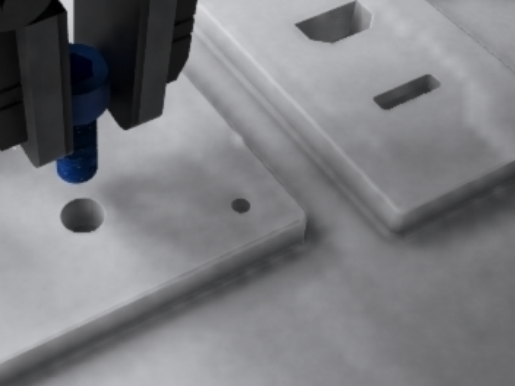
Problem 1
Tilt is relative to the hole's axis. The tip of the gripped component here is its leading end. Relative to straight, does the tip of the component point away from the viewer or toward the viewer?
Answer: away

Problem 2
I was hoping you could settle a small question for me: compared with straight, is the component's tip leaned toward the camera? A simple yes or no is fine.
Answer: No

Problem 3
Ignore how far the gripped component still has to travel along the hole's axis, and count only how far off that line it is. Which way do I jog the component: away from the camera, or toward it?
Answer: toward

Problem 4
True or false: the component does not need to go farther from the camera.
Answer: True

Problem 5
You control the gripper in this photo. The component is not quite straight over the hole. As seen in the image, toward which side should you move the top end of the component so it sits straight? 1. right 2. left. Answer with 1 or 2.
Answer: 2

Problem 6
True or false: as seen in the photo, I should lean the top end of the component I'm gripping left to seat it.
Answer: True
